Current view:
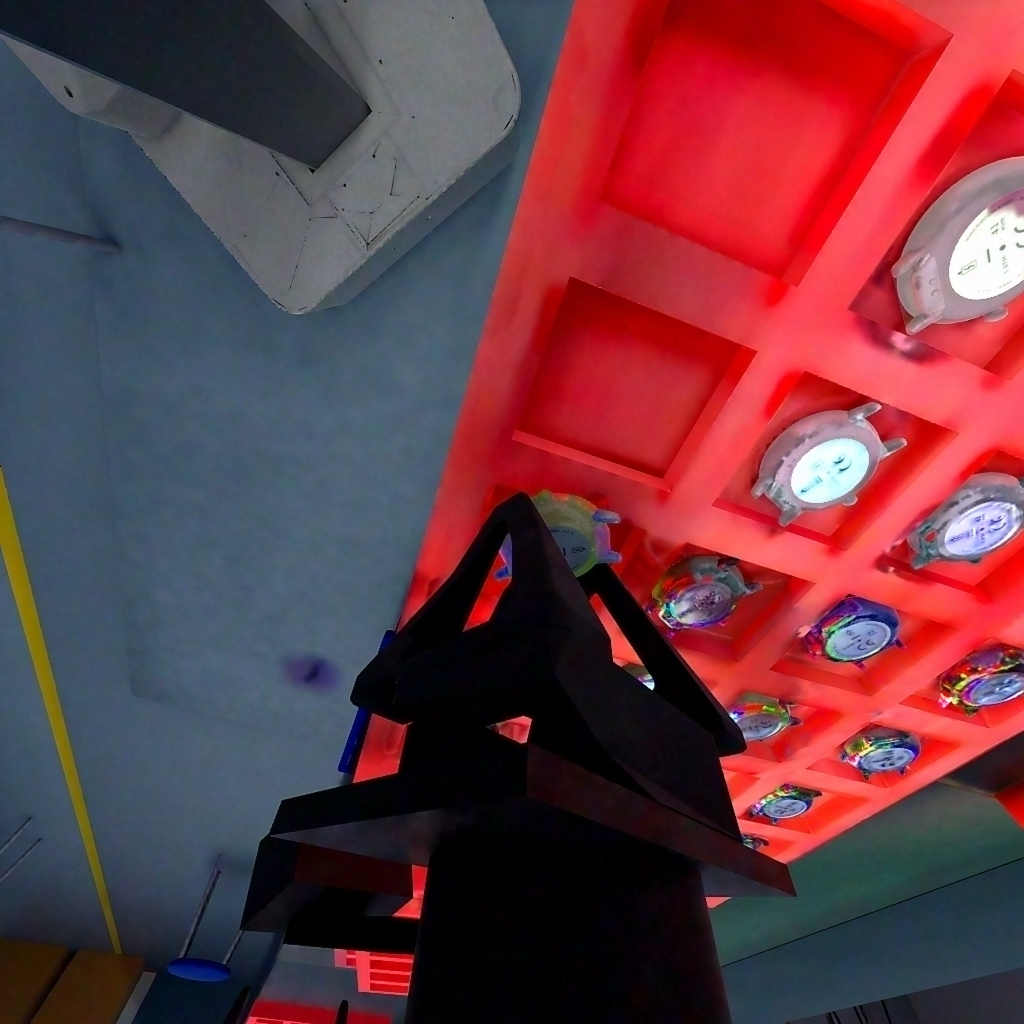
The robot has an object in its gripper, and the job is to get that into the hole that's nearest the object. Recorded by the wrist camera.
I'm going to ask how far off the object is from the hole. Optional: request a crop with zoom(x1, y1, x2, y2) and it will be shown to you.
zoom(410, 330, 770, 690)
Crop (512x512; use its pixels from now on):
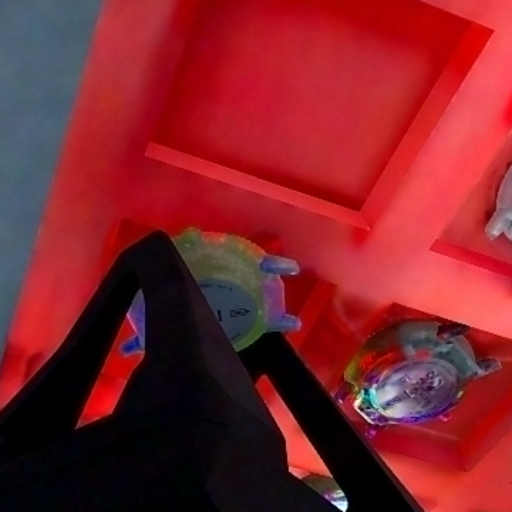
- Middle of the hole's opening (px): (196, 327)
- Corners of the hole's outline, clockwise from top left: (122, 216), (339, 284), (256, 416), (68, 365)
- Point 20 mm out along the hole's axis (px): (200, 370)
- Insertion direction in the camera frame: [0.03, -0.52, 0.85]
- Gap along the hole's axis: 11.3 mm
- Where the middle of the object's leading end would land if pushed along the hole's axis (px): (199, 267)
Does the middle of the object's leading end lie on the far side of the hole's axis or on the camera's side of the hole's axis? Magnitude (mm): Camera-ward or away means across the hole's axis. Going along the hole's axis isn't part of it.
Camera's side, 22.0 mm
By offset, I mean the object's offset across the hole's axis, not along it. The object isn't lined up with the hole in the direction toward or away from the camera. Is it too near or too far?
Too near
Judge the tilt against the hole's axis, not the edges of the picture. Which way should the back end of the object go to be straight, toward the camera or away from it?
Toward the camera, by 8.4°.
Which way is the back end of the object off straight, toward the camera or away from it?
Away from the camera, by 8.4°.
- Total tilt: 8.7 degrees
